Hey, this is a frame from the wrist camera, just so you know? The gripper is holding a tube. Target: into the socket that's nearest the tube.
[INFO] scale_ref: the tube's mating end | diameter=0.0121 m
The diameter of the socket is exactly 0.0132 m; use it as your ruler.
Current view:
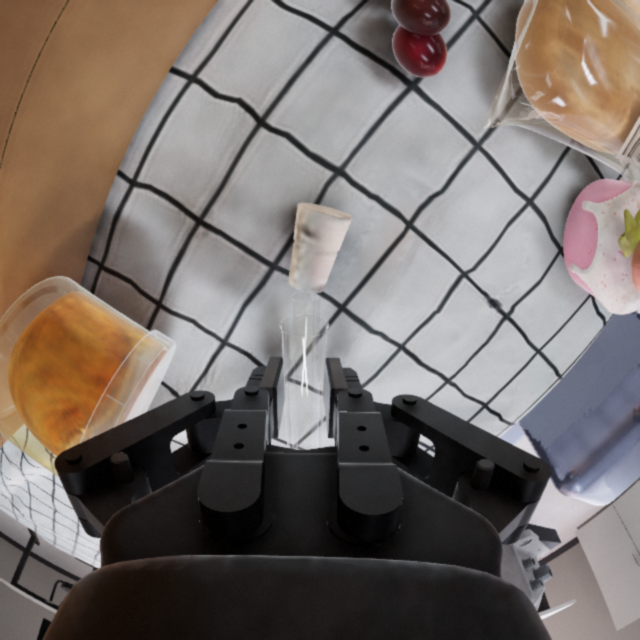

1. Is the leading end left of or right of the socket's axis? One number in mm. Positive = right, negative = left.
0.5

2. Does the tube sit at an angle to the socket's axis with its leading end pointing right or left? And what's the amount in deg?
left, 13°

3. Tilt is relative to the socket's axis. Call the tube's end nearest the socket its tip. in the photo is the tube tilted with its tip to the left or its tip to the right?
left

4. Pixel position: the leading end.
(304, 296)

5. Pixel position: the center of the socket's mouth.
(305, 285)

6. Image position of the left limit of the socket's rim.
(290, 281)

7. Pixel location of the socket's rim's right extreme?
(321, 289)

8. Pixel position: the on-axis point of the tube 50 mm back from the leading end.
(304, 393)

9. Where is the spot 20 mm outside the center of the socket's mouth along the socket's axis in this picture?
(295, 327)

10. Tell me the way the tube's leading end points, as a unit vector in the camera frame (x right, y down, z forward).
[0.02, -0.89, -0.45]

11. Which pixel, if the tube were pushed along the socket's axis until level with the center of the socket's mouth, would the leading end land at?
(306, 288)
